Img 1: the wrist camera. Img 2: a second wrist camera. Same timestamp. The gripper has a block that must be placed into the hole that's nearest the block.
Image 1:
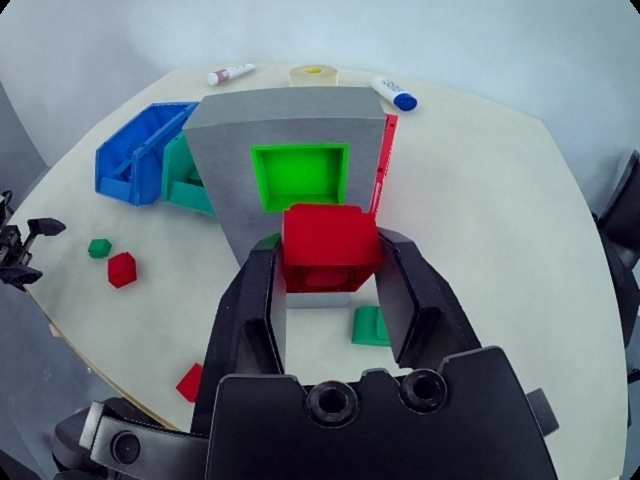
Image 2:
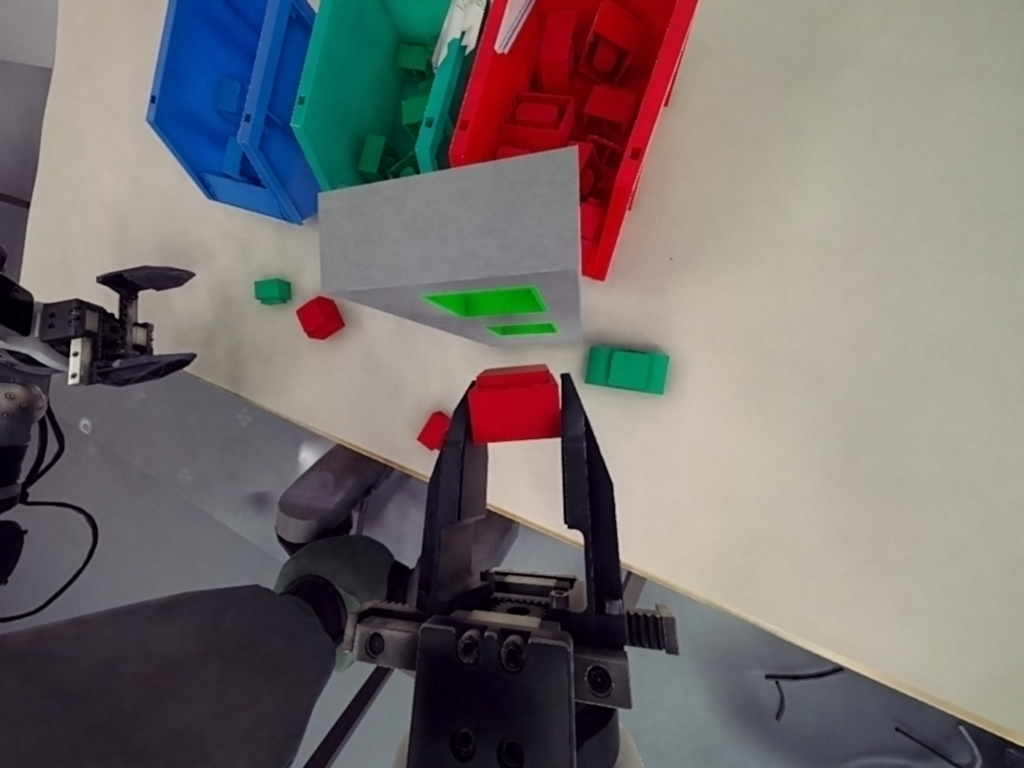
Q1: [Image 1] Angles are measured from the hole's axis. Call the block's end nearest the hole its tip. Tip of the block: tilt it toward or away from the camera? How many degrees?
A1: Away, 9°
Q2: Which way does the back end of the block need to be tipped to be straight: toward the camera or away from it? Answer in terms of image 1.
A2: The back end needs to be tipped toward the camera.
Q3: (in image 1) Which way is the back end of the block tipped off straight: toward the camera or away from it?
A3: The back end is tipped away from the camera.
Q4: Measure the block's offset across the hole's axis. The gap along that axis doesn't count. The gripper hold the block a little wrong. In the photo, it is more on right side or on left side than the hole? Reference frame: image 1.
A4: Right side
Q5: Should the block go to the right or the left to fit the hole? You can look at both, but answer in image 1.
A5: It should go to the left.
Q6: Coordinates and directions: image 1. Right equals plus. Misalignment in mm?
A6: 9 mm
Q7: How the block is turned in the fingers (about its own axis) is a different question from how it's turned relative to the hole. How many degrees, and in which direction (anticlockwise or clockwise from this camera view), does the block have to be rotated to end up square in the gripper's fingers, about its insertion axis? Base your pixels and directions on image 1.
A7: 10°, anticlockwise
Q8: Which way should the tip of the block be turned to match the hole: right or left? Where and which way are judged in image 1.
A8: Right
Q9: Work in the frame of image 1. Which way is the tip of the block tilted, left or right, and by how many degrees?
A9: Left, 3 degrees
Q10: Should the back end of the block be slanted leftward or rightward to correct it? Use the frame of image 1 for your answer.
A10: It should be slanted leftward.
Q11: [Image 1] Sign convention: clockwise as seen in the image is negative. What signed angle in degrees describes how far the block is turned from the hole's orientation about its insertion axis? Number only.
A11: -9
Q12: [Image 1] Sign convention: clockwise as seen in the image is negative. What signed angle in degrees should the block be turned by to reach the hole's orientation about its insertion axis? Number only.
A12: 9
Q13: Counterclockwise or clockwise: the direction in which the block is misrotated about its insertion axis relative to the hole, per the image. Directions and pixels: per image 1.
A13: clockwise
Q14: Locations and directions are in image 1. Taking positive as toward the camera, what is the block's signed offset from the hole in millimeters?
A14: +1 mm
